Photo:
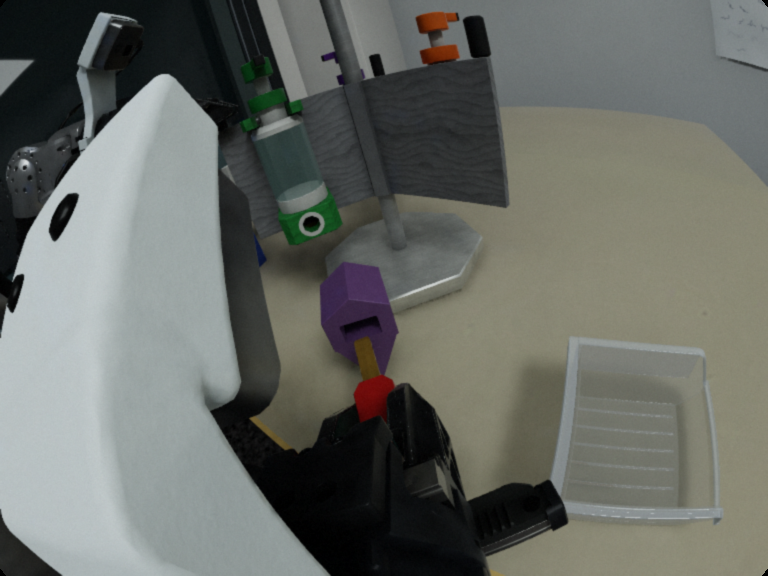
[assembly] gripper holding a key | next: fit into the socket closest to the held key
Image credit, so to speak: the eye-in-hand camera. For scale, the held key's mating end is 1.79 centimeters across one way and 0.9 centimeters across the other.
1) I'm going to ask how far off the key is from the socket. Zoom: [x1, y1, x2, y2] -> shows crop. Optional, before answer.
[270, 270, 450, 450]
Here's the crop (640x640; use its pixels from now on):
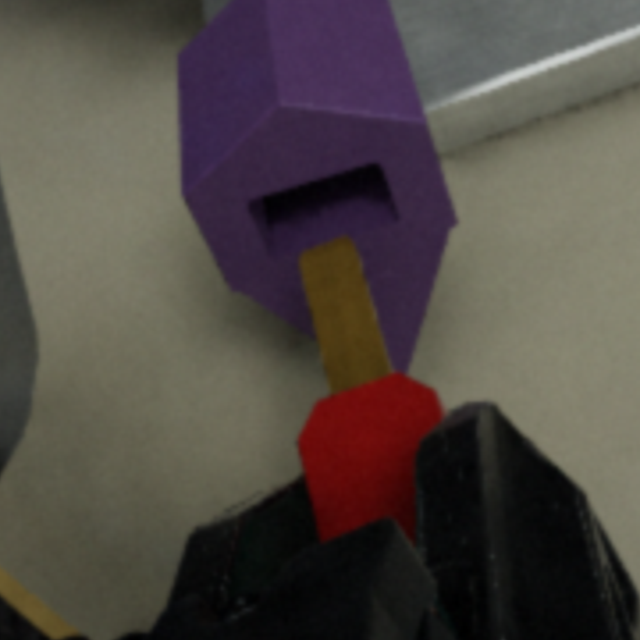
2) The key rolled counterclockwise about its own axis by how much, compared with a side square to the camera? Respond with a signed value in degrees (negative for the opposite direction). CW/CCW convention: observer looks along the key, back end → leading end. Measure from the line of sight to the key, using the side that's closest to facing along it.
10
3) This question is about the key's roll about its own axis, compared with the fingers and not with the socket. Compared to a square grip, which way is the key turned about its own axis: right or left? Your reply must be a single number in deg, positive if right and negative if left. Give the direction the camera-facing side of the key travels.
7
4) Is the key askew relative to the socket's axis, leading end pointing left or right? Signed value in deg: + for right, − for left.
-3
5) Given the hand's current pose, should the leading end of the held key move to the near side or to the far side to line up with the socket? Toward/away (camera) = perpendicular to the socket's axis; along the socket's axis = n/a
far side
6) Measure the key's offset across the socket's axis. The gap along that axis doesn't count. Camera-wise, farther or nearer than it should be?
Nearer
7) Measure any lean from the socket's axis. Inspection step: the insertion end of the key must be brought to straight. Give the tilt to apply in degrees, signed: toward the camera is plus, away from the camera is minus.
-7°
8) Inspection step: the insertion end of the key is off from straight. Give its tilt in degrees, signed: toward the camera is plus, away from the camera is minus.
7°
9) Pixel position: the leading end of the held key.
(325, 245)
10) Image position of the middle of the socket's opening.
(324, 212)
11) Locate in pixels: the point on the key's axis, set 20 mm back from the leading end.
(352, 349)
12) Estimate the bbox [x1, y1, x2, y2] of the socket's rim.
[244, 160, 400, 260]
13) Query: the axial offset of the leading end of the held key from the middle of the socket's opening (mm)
15
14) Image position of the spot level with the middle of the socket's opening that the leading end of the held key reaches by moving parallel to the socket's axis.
(314, 182)
